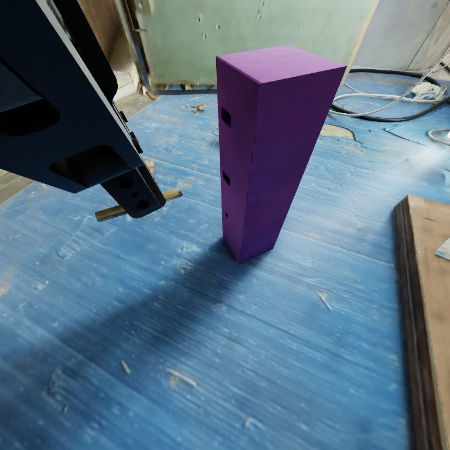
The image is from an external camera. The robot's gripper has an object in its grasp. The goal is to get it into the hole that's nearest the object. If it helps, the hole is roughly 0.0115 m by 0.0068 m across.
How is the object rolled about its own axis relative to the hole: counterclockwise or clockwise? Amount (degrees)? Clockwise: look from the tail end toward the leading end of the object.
Unclear from this view: probably between 29° clockwise and 15° counterclockwise. A closer look or another angle would help.
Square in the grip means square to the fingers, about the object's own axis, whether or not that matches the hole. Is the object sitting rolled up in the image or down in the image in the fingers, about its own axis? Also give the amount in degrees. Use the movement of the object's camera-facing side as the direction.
Hard to tell from this view: somewhere between 36° up and 8° down. I'd look again from closer, or from another side.
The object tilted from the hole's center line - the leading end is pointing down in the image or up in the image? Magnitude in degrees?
down, 1°
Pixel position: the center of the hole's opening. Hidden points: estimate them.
(226, 178)
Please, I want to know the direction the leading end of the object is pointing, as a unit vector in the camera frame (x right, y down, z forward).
[0.87, -0.35, 0.34]
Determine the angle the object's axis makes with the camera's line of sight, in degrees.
79°
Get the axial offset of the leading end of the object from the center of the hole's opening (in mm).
32.5 mm
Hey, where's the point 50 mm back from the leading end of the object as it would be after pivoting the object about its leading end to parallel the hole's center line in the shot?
(102, 217)
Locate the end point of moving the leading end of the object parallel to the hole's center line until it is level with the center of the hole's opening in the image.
(224, 177)
